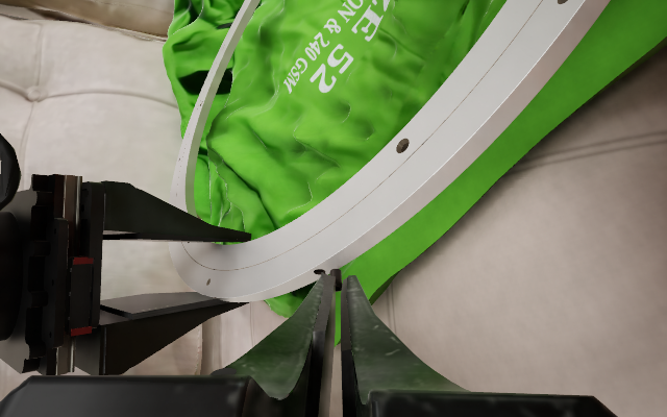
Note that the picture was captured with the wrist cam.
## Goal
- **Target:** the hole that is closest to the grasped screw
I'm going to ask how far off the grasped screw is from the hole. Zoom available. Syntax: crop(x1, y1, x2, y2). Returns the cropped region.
crop(270, 210, 380, 320)
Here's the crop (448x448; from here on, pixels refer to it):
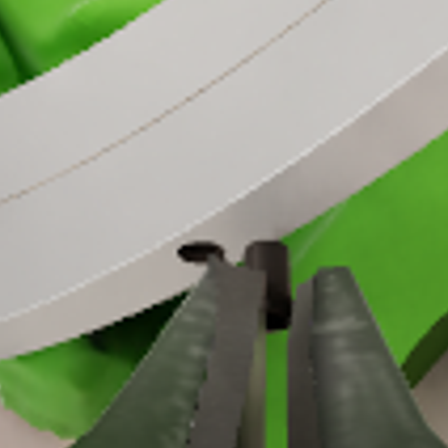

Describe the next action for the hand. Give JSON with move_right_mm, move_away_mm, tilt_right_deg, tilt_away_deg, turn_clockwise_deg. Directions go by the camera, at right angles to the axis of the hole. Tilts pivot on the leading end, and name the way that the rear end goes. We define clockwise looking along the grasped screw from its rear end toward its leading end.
{"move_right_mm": -5.8, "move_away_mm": 3.6, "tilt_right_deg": -1, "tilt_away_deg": 6, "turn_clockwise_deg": 0}

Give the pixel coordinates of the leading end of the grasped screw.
[266, 252]

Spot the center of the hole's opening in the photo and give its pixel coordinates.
[201, 253]

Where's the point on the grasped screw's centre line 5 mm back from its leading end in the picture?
[267, 300]

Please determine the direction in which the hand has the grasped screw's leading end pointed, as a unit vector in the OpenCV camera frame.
[-0.02, -0.75, 0.67]

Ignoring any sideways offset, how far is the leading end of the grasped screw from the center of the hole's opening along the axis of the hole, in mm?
1.8 mm

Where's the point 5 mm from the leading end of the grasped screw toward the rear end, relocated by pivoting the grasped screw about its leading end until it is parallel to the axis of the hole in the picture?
[266, 303]

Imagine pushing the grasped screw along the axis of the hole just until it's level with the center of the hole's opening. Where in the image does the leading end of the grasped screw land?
[266, 234]
